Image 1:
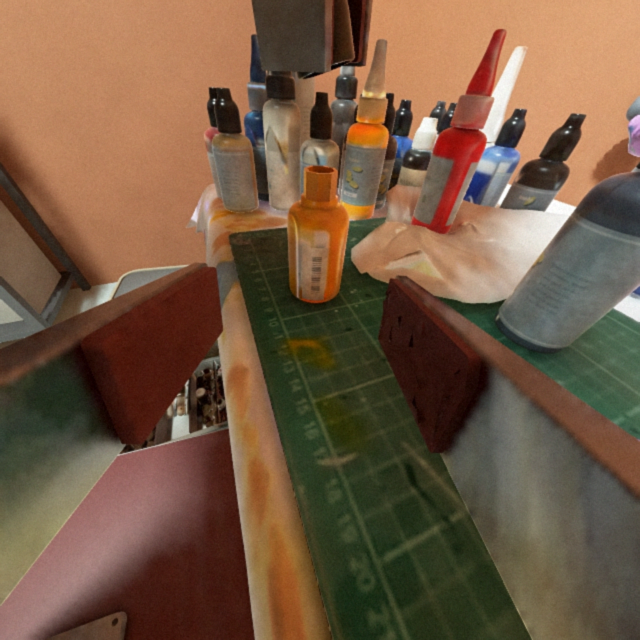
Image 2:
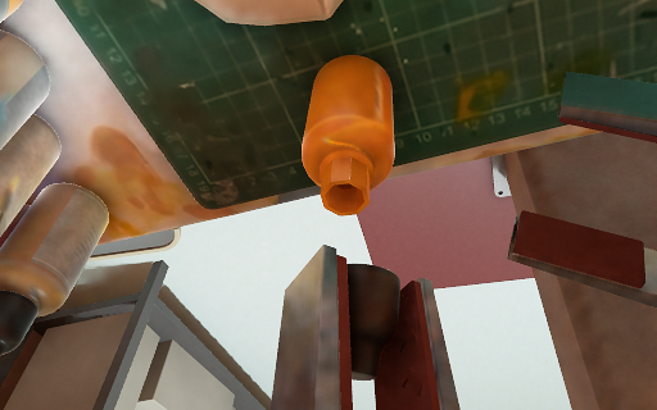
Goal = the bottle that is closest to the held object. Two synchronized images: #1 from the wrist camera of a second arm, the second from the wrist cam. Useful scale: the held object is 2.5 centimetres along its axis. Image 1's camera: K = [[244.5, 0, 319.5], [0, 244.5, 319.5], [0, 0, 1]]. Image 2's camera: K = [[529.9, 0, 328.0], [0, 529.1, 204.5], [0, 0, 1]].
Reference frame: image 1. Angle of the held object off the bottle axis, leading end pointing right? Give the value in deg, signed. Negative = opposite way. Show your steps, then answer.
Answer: Leading end at (326, 70)
10 mm back along its center line: (318, 25)
If it were straight, that would be at (328, 23)
The difference has a component of 10.1 px left
At about 3.29 px/mm, that's 10.1 / 3.29 = 3.1 mm
Its back end leans asin(3.1 / 10) = 18° that way, so its leading end points right
=> 18
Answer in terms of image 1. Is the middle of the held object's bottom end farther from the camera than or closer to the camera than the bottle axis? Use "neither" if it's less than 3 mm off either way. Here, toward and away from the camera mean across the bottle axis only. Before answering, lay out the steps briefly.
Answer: Image 1: leading end at (326, 70), bottle at (321, 169)
Image 2: leading end at (363, 277), bottle at (344, 198)
Let g be the gap along the axis, d the offset away from image 1's camera, and s the offset to the right in image 1
s ≈ -0.1 mm
In image 1 it looks 28.2 mm out along the axis: 0.98 g + 0.22 d = 28.2
In image 2 it looks 6.2 mm across the axis (right is positive): -1.0 d = 6.2
Solving: g = 30.2 mm, d = -6.2 mm
=> closer
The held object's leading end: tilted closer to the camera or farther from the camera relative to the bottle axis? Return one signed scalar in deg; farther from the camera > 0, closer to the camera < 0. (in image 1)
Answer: -2
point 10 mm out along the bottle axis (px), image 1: (322, 141)
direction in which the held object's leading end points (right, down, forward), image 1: [0.25, 0.73, 0.64]
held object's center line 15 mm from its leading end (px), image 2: (357, 335)
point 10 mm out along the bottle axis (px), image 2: (343, 221)
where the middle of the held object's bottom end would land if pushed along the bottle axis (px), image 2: (365, 200)
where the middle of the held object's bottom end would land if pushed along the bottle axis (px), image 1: (320, 173)
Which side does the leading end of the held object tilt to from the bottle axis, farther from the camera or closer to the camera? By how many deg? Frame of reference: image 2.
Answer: 18° closer
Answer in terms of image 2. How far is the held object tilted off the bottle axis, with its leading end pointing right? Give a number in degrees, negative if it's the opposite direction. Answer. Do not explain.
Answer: 3
